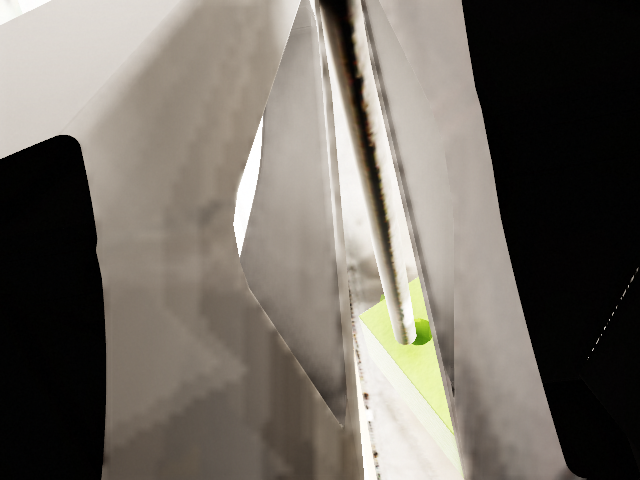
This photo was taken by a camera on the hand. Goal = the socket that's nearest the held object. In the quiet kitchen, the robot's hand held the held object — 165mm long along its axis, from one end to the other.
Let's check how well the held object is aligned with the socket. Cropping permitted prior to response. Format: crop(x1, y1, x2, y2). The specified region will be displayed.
crop(330, 280, 470, 420)
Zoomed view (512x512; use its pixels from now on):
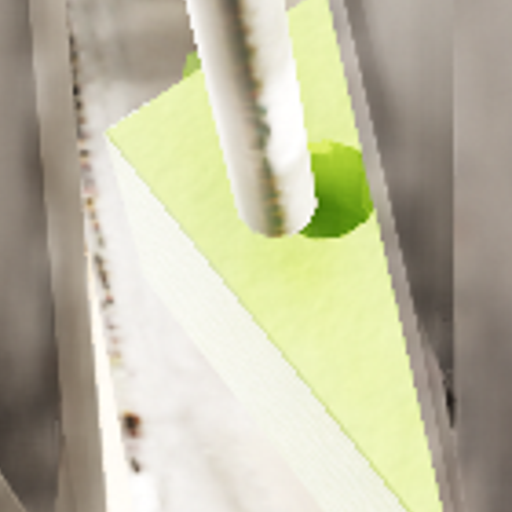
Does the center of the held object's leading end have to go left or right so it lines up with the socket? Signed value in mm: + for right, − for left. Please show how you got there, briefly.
Leading end at [276, 201], socket at [322, 189]
Gap along the axis ≈ 8.5 mm
Pushed straight in, it lands at [283, 245]
Its miss has a component of 46.2 px left
Scale that way ≈ 11.06 px/mm
Offset = 46.2 / 11.06 = 4.2 mm
Final answer: 4.2
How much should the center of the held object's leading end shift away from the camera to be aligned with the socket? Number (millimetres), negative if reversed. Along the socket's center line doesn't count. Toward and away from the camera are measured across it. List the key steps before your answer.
Leading end at [276, 201], socket at [322, 189]
Gap along the axis ≈ 8.5 mm
Pushed straight in, it lands at [283, 245]
Its miss has a component of 51.3 px toward the camera
Scale that way ≈ 9.88 px/mm
Offset = 51.3 / 9.88 = 5.2 mm
Final answer: 5.2
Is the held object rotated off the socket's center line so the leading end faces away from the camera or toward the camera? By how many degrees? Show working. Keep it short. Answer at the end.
If it were straight, the held object would be seen about 28° from end-on
It's seen about 22° from end-on
Its back end leans 28 - 22 = 6° toward the camera, so its leading end points away from the camera
Final answer: Away, 6°
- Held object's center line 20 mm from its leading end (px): [257, 106]
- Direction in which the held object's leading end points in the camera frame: [0.20, 0.52, 0.83]
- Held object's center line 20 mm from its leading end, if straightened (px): [256, 83]
